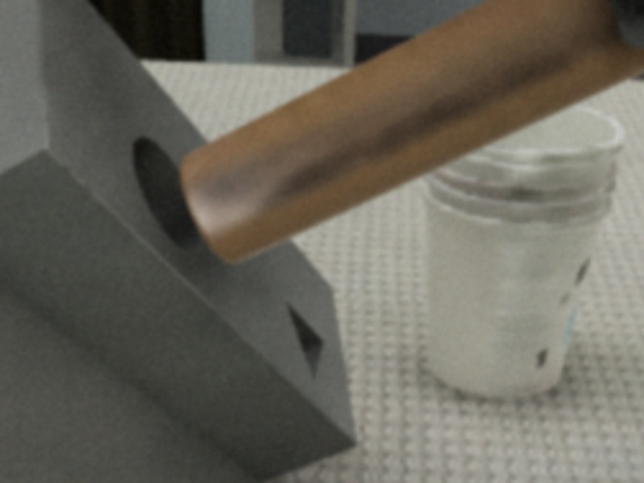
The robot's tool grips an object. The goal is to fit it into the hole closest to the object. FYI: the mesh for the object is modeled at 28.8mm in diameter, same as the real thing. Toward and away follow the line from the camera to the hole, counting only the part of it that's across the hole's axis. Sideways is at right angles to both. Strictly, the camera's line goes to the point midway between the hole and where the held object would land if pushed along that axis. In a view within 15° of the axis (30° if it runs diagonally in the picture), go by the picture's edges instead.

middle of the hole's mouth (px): (168, 195)
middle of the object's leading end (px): (208, 211)
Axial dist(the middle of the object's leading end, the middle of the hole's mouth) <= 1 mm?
no
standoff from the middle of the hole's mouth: 12.3 mm
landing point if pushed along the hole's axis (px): (169, 231)
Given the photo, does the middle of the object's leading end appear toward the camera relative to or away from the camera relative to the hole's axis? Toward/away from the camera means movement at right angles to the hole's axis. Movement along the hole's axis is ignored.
toward
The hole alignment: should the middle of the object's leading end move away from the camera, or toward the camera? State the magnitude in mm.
away, 10.3 mm
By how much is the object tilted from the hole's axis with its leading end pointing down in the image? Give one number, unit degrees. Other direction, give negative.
0
